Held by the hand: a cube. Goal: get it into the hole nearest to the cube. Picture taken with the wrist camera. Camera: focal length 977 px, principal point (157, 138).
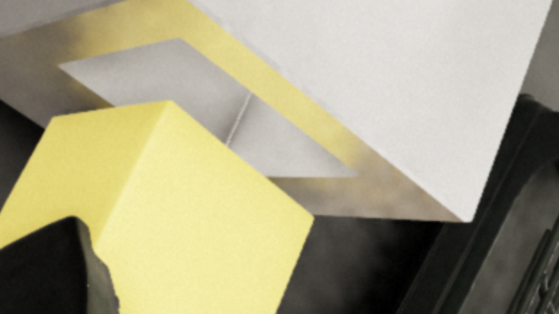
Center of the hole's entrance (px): (201, 118)
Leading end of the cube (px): (180, 163)
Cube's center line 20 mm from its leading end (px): (130, 268)
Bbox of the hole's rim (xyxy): [54, 36, 362, 177]
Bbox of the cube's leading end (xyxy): [51, 96, 318, 217]
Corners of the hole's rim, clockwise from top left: (54, 64), (181, 36), (362, 177), (215, 177)
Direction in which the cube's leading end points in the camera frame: [0.41, -0.84, 0.36]
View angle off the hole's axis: 70 degrees
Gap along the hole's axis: 4.1 mm
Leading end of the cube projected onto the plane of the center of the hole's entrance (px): (190, 142)
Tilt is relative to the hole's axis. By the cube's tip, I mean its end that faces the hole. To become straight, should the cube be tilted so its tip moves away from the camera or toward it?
It should be tilted so its tip moves toward the camera.
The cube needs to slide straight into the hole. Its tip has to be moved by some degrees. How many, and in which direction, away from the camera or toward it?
4 degrees, toward the camera.
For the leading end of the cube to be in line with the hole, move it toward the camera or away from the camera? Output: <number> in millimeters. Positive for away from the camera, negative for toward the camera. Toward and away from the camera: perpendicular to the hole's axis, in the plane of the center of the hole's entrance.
-13.5
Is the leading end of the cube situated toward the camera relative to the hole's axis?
No
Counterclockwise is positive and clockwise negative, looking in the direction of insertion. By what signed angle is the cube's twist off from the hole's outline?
-3°
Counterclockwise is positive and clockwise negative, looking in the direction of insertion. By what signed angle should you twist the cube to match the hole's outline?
+3°
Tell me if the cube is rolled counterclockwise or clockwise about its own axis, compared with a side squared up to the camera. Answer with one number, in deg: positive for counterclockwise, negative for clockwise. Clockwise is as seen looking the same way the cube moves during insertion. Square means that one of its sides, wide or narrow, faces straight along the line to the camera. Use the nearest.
-33
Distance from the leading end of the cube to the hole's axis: 13.5 mm
